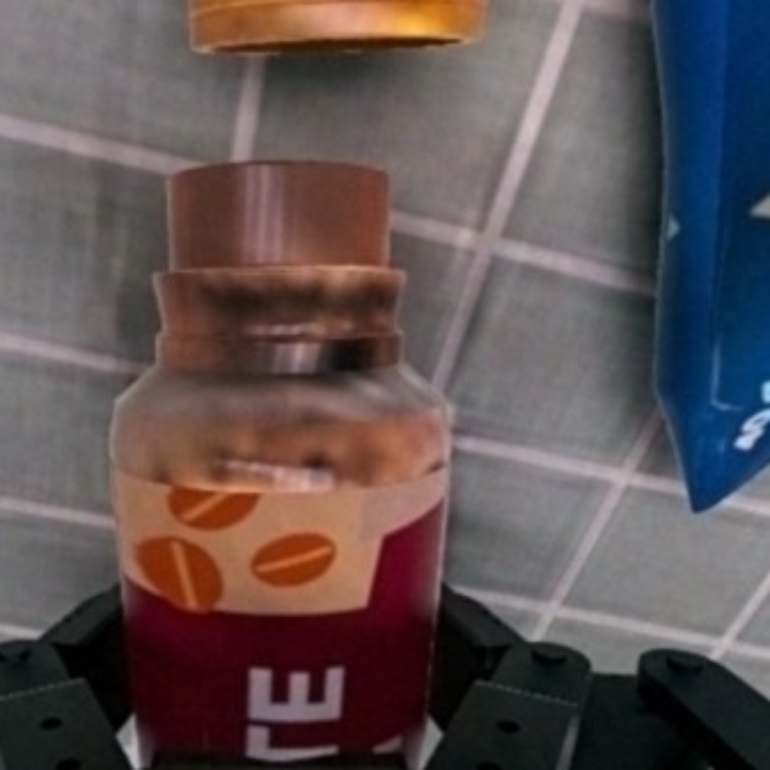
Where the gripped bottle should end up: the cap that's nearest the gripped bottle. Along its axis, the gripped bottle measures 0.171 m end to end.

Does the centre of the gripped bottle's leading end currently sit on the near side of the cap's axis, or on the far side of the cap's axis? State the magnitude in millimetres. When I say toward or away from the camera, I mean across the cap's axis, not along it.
Hard to tell from this view: probably between 13 mm to the near side and 7 mm to the far side. A closer look or another angle would help.
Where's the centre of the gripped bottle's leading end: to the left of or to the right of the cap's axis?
Left
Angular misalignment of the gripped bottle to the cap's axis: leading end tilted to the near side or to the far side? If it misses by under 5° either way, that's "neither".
Far side
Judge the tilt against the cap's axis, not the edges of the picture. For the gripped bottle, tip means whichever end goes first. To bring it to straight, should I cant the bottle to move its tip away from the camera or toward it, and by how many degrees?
Tip toward the camera, 13.0°
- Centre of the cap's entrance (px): (334, 46)
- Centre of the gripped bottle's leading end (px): (278, 178)
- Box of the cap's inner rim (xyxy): [210, 37, 465, 53]
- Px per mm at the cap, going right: 7.6
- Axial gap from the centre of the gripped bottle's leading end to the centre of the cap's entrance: 16 mm
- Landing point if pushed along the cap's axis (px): (276, 48)
